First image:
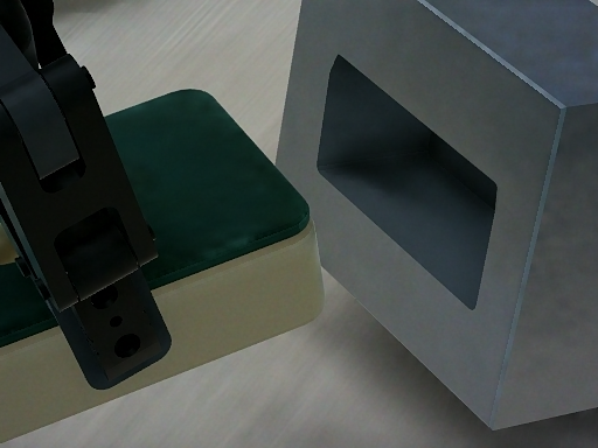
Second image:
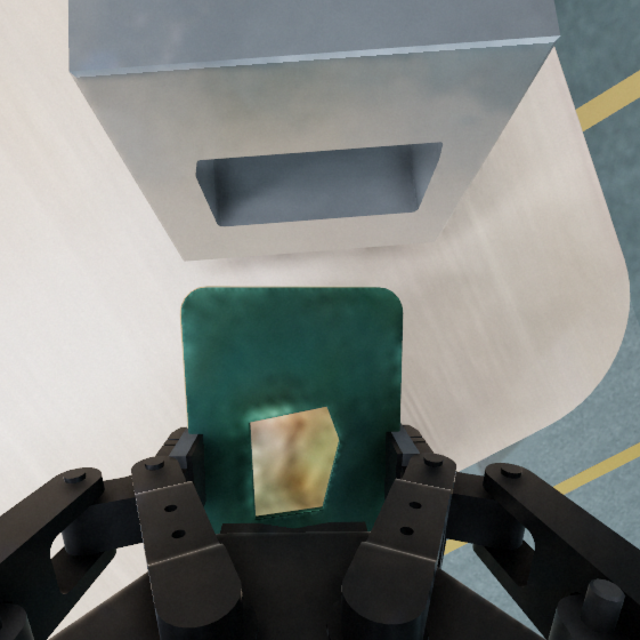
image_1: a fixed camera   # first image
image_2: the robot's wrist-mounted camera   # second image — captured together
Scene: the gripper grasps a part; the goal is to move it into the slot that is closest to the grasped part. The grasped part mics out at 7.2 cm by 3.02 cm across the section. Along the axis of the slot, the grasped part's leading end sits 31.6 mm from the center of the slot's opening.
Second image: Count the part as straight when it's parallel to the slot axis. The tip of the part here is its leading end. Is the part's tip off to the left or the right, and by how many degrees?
The right, 4°
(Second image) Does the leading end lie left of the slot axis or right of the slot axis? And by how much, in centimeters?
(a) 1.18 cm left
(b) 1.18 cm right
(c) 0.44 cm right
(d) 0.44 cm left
a
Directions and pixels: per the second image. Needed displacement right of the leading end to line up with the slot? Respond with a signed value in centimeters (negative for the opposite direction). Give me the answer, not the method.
1.18
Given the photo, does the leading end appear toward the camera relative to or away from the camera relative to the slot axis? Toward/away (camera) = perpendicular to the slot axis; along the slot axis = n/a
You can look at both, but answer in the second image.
away
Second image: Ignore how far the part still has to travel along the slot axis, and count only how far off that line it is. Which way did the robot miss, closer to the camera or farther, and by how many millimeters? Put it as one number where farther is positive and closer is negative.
+5.1 mm
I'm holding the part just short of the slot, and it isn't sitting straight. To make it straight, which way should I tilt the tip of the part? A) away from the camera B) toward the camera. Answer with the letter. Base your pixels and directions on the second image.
A
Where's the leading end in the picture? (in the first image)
(268, 191)
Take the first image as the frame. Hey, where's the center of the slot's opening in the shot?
(401, 177)
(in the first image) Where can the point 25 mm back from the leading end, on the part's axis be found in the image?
(177, 225)
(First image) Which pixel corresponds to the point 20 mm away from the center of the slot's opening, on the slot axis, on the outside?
(334, 187)
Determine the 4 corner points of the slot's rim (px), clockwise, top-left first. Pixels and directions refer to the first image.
(334, 49), (501, 187), (473, 313), (313, 168)
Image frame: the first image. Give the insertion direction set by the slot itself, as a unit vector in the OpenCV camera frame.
[0.85, -0.13, 0.51]
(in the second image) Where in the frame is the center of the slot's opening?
(317, 189)
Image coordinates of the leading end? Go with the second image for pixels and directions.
(291, 288)
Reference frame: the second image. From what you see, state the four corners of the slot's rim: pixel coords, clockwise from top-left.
(190, 160), (448, 141), (416, 212), (215, 227)
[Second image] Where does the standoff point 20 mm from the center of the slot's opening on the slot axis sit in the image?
(323, 245)
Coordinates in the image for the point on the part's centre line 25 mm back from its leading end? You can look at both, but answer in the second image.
(292, 362)
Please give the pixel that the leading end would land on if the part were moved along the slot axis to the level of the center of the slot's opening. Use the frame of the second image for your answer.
(284, 202)
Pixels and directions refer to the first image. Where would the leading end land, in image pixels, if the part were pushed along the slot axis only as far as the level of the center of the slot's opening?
(373, 175)
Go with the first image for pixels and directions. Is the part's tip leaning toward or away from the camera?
It's leaning toward the camera.
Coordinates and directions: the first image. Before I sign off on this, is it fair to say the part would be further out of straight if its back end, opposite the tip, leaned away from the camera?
Yes
